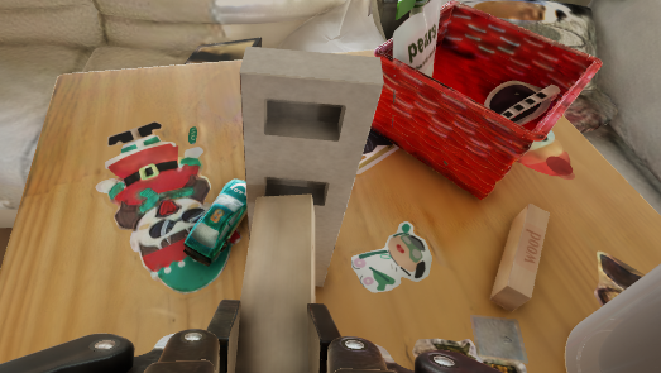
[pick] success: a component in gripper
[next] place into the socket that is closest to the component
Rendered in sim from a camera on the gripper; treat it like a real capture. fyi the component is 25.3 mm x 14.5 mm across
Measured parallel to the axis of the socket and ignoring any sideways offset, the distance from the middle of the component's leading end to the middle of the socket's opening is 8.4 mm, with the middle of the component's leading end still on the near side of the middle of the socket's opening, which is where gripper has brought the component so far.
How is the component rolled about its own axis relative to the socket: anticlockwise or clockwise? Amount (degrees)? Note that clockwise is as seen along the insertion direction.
11° anticlockwise
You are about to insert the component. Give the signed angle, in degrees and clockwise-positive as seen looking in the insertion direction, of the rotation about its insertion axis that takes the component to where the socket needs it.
+11°
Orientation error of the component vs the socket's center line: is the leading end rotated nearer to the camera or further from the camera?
Further
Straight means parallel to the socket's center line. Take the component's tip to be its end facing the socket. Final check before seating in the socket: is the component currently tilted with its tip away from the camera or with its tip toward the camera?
It is tilted with its tip 9° away from the camera.
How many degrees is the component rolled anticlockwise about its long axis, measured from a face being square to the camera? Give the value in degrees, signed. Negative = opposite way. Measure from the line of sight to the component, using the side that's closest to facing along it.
11
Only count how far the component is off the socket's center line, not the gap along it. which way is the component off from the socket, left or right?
left
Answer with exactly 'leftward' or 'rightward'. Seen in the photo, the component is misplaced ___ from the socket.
leftward
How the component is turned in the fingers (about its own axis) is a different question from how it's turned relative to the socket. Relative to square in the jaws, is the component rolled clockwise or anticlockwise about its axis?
Anticlockwise
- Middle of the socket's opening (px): [295, 191]
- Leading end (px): [285, 205]
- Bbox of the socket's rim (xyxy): [263, 176, 329, 206]
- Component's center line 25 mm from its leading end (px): [282, 251]
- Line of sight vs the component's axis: 48°
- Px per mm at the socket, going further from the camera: 1.2
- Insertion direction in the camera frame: [0.10, -0.74, 0.66]
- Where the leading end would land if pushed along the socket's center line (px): [287, 190]
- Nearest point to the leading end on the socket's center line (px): [293, 206]
